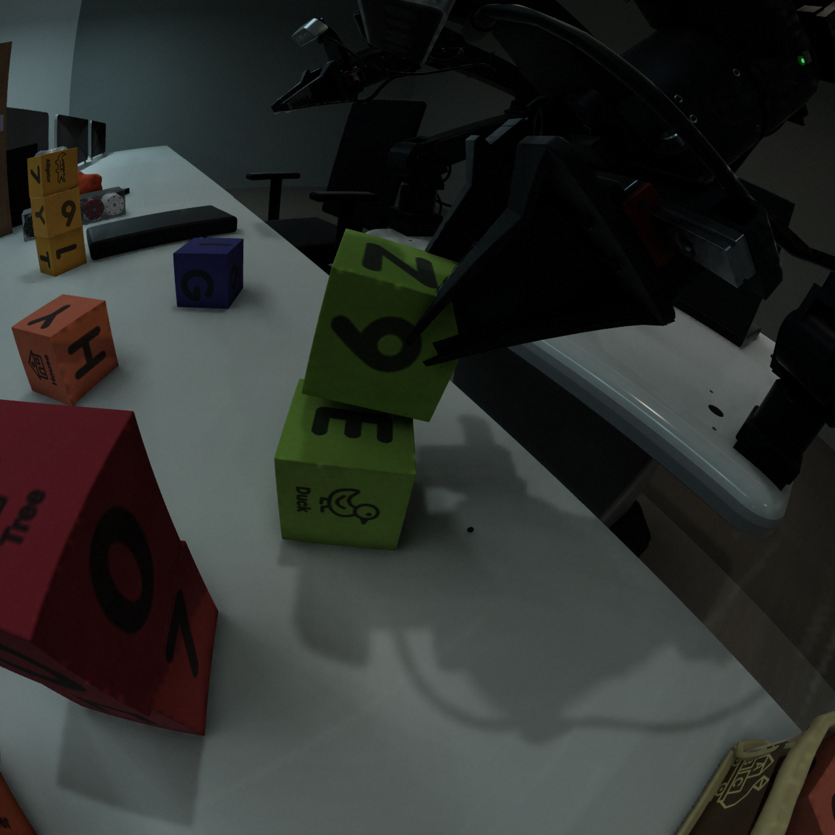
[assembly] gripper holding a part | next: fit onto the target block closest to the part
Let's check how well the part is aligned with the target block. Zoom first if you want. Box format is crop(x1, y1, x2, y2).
crop(180, 230, 490, 540)
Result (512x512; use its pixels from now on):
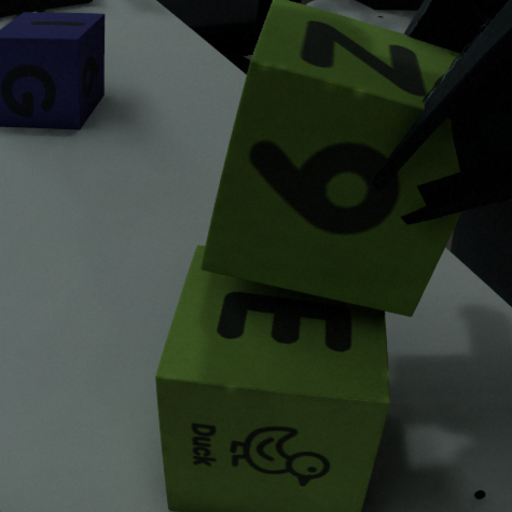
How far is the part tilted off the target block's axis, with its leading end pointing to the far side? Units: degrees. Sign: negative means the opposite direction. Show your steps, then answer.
If it were straight, the part would be seen about 58° from end-on
It's seen about 57° from end-on
Its top leans 58 - 57 = 1° to the near side, so its leading end points to the far side
Answer: 1
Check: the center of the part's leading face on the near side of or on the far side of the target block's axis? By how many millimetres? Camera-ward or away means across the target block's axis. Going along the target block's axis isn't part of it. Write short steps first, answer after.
Leading end at x=311, y=233, target block at x=281, y=314
Gap along the axis ≈ 8.7 mm
Pushed straight on, it lands at x=307, y=261
Its miss has a component of 55.3 px to the far side
Scale that way ≈ 2.46 px/mm
Offset = 55.3 / 2.46 = 22.5 mm
Answer: 22.5 mm to the far side
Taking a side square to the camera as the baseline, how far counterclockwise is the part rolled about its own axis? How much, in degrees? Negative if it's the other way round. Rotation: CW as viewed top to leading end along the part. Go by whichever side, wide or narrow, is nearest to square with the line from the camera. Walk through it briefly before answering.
Across its leading end, its midline runs from x=215, y=210 to x=403, y=256
Square to the camera, that would run from x=218, y=203 to x=403, y=264
So it's rolled about 9° counterclockwise
Answer: 9
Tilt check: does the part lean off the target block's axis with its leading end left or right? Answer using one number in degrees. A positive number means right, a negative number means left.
-9
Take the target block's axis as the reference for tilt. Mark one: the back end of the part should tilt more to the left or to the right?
left
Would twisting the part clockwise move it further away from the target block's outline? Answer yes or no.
No
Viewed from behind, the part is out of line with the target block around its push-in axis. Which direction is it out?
Counterclockwise
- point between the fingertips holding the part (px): x=381, y=159
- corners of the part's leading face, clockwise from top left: x=228, y=164, x=396, y=206, x=412, y=318, x=199, y=270
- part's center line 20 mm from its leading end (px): x=334, y=165
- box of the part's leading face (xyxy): [199, 164, 412, 318]
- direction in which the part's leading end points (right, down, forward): [-0.33, 0.74, 0.59]
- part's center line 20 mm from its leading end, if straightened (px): x=321, y=162
